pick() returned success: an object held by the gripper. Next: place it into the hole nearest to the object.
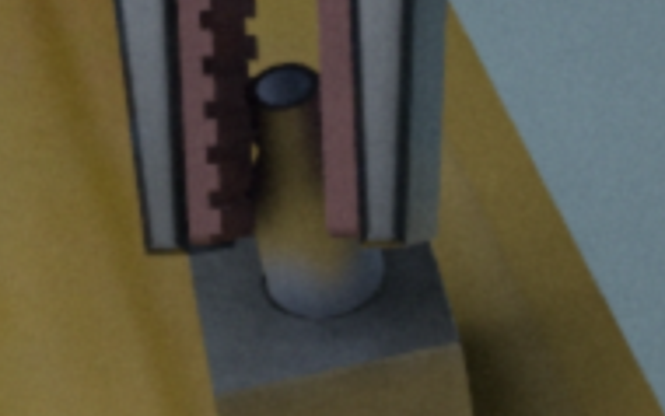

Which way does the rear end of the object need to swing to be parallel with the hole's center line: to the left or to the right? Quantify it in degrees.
Right, 0.9 degrees

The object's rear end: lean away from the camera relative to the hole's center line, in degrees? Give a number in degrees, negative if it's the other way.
-4.4

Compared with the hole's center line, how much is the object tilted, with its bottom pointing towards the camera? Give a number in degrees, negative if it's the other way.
-4.4

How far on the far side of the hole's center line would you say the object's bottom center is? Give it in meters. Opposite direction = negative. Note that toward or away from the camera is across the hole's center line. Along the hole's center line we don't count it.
-0.002

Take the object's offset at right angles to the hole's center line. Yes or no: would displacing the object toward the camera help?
No

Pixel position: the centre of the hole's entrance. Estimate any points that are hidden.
[327, 275]

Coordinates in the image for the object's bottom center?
[326, 277]

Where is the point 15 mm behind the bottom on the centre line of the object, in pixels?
[301, 166]

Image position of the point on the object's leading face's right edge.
[383, 265]

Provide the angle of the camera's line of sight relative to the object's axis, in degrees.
46.9 degrees

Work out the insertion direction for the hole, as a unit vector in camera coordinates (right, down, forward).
[0.11, 0.71, 0.70]

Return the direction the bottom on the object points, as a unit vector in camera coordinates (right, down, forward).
[0.12, 0.65, 0.75]

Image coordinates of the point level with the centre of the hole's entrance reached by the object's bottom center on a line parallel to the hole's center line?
[327, 285]

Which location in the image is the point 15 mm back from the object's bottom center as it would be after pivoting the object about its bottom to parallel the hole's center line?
[302, 158]
